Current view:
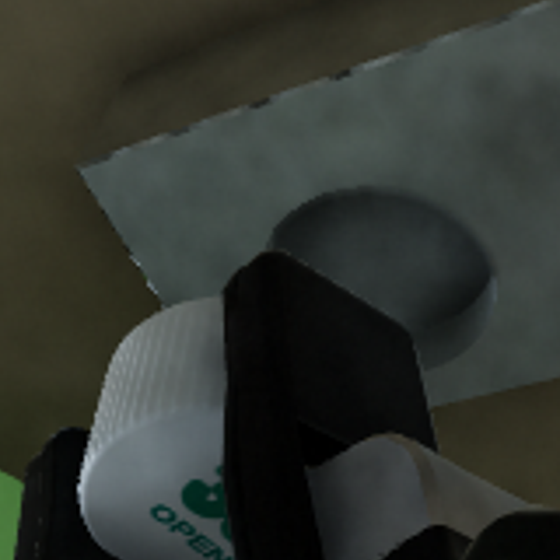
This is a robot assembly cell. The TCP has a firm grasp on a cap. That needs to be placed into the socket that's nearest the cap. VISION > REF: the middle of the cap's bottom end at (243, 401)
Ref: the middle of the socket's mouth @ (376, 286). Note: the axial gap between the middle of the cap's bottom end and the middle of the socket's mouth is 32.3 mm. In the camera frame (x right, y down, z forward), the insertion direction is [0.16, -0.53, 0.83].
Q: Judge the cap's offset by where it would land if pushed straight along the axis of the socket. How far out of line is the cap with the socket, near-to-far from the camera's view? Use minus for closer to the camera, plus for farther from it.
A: -6 mm
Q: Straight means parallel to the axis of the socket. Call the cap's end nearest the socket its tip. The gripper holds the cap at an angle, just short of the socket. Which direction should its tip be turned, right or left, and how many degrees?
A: Right, 6 degrees
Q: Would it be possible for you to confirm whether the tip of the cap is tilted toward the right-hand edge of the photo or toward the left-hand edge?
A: It is tilted toward the left-hand edge.
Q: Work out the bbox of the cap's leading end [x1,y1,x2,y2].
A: [107, 294, 381, 495]
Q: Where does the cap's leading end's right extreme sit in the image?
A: (379, 423)
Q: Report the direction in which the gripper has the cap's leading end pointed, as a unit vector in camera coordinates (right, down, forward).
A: [0.07, -0.56, 0.82]
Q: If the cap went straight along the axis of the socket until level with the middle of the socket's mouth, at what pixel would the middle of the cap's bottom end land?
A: (291, 231)
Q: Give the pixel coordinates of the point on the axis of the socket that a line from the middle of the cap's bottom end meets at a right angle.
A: (345, 463)
